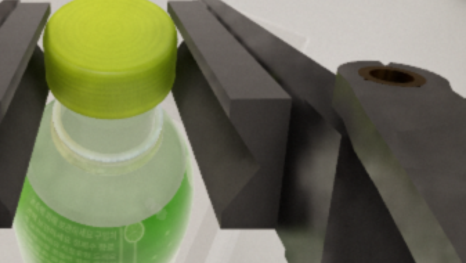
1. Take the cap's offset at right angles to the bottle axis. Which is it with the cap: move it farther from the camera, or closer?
Move it farther from the camera, 2.7 mm.
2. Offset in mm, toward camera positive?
2.7 mm
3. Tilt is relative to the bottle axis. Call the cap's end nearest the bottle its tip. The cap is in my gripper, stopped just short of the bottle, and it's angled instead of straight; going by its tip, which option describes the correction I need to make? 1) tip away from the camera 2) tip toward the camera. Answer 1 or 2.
1
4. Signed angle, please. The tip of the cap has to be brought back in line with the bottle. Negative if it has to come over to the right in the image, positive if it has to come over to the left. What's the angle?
3.6°
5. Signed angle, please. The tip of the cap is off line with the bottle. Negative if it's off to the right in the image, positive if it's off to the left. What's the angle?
-3.6°
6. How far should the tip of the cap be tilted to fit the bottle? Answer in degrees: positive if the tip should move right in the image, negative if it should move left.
-3.6°
